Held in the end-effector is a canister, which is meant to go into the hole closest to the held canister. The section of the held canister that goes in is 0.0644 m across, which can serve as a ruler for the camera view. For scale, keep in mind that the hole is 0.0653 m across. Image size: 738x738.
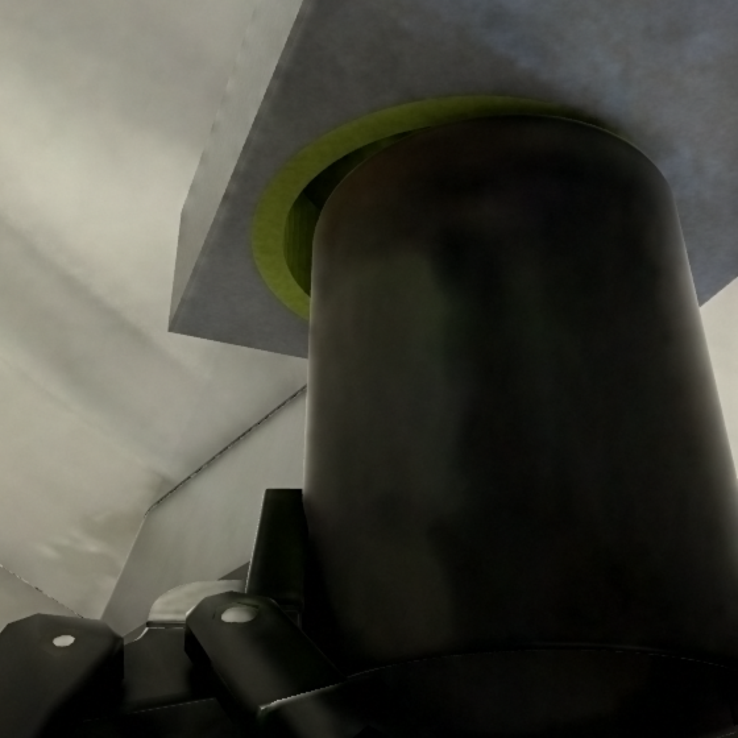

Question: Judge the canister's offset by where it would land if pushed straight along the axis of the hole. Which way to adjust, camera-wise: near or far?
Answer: Far.

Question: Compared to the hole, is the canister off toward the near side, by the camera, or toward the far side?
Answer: Toward the near side, 6 mm.

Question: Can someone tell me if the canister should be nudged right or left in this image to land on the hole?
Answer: It should be nudged left.
